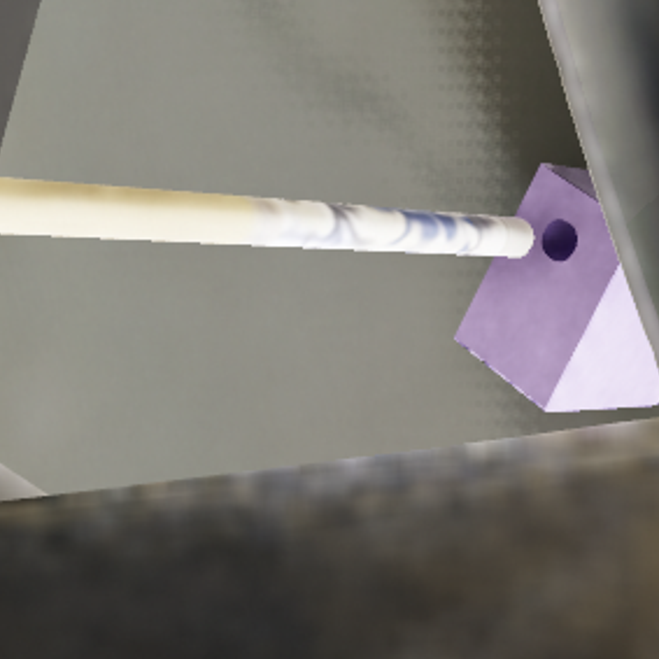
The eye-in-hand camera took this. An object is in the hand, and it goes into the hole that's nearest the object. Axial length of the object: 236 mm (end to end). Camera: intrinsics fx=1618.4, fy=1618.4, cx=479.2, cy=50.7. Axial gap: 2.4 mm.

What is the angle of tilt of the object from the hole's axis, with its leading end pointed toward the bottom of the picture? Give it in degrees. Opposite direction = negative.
-1
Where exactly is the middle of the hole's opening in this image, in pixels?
(559, 240)
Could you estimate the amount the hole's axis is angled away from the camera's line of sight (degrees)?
33
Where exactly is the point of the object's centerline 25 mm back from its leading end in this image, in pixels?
(441, 232)
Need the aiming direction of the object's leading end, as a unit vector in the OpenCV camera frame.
[0.59, 0.13, 0.80]
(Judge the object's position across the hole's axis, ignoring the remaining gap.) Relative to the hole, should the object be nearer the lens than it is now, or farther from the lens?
Nearer
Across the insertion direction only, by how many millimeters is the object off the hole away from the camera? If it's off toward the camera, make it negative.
+7 mm
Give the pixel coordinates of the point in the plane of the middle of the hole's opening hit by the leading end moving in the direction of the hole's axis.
(527, 238)
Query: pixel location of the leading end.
(520, 237)
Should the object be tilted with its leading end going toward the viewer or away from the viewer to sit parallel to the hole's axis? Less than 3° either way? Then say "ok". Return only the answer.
ok
